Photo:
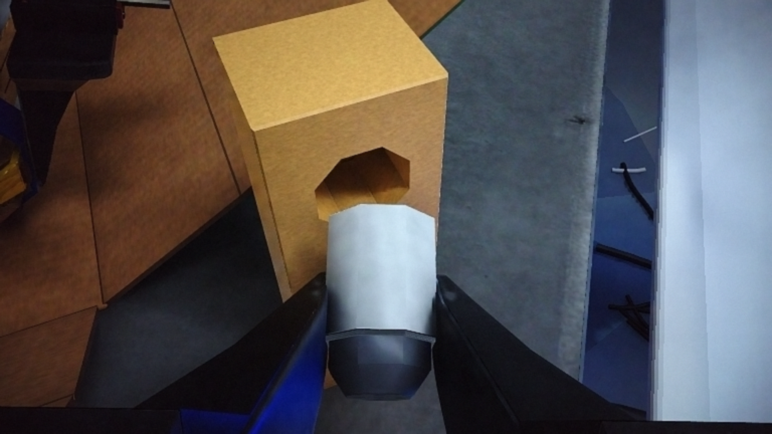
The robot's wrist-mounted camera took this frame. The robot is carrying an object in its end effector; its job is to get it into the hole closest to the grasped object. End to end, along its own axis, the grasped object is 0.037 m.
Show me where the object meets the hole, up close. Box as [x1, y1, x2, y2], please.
[210, 4, 640, 434]
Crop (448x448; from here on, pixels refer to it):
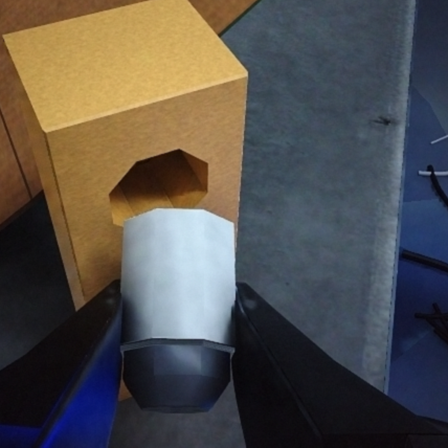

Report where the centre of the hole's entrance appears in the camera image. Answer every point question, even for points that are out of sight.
(160, 193)

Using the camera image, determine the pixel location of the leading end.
(178, 228)

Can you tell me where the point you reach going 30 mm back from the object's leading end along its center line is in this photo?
(176, 372)

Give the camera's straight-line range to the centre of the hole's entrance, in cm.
14.0 cm

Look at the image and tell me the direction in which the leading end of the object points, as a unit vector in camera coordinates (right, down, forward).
[0.01, -0.92, 0.38]

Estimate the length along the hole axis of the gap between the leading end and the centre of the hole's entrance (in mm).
11 mm

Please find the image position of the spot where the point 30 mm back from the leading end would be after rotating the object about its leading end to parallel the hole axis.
(242, 342)

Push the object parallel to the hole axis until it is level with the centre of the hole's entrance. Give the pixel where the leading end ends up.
(158, 193)

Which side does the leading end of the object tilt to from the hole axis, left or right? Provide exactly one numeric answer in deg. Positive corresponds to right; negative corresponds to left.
+28

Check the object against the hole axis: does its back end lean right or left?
Left

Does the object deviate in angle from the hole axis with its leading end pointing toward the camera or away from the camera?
Toward

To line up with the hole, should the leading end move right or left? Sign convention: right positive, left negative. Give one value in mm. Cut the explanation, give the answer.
0
